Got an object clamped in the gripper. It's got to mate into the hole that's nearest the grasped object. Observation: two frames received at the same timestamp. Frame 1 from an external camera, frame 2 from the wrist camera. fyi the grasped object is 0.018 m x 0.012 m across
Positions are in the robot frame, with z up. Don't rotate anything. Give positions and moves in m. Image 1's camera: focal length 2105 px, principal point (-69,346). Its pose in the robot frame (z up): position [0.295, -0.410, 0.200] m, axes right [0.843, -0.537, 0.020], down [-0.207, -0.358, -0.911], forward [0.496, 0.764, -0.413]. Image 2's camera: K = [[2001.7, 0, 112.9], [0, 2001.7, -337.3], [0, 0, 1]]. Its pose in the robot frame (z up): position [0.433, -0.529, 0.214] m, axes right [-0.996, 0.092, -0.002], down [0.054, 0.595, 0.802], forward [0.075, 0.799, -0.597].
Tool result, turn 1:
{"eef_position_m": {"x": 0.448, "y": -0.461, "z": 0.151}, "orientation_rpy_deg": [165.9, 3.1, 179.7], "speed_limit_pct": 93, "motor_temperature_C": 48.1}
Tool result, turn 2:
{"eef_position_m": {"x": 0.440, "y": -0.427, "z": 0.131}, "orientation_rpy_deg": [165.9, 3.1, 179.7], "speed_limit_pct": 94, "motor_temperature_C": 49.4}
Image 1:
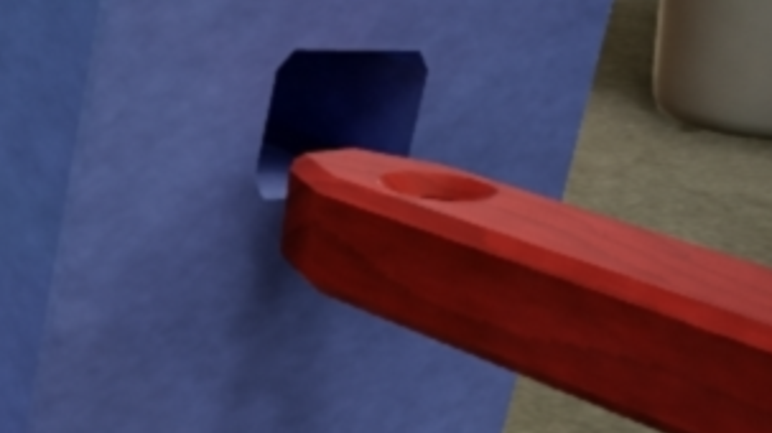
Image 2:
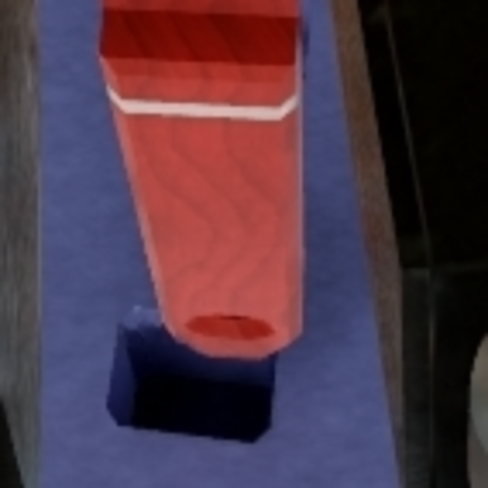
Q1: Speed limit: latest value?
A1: 94%

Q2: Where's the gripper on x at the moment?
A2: 0.440

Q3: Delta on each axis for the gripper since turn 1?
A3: {"x": -0.008, "y": 0.034, "z": -0.020}
